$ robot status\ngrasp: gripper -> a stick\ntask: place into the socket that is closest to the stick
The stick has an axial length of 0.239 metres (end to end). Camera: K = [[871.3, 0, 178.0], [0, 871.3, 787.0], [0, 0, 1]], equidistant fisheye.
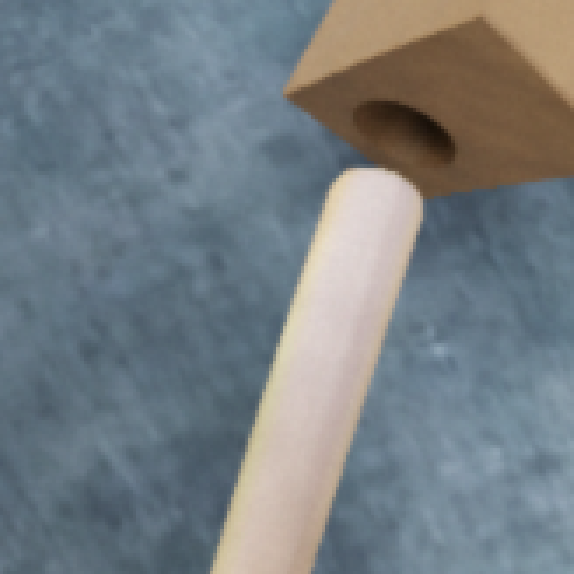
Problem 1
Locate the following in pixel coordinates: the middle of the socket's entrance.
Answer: x=404, y=135
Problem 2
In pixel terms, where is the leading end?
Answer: x=383, y=180
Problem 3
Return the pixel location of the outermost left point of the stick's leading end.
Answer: x=344, y=168
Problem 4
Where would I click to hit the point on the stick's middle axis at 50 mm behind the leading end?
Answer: x=299, y=462
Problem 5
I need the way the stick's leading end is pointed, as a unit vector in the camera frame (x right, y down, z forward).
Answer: [0.28, -0.91, -0.30]
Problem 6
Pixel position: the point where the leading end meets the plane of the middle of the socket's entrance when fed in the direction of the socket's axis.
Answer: x=401, y=144
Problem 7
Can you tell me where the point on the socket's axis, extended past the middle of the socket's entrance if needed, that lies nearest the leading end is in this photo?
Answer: x=386, y=172
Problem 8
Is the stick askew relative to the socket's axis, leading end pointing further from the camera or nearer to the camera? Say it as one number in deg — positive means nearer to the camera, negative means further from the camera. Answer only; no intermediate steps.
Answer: +4
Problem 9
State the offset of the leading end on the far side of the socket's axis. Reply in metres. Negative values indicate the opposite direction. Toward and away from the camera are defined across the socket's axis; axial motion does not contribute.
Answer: +0.0034
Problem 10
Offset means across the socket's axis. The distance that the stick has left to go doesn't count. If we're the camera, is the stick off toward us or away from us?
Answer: away from us
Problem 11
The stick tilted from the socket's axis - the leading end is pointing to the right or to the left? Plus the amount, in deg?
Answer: Left, 8 degrees
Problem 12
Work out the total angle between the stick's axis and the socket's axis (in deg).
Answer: 9 degrees
